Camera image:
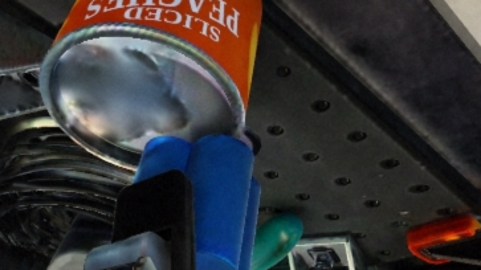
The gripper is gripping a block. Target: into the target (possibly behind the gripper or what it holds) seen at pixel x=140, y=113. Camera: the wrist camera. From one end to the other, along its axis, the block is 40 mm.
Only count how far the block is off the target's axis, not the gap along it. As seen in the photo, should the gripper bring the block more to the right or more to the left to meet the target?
It should bring it more to the left.
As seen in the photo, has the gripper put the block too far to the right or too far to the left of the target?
It has put it too far to the right.
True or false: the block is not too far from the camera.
False
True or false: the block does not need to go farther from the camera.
True
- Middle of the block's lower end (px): [203, 170]
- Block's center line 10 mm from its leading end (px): [197, 194]
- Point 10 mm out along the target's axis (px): [131, 137]
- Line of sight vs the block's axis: 54 degrees
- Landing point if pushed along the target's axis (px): [204, 166]
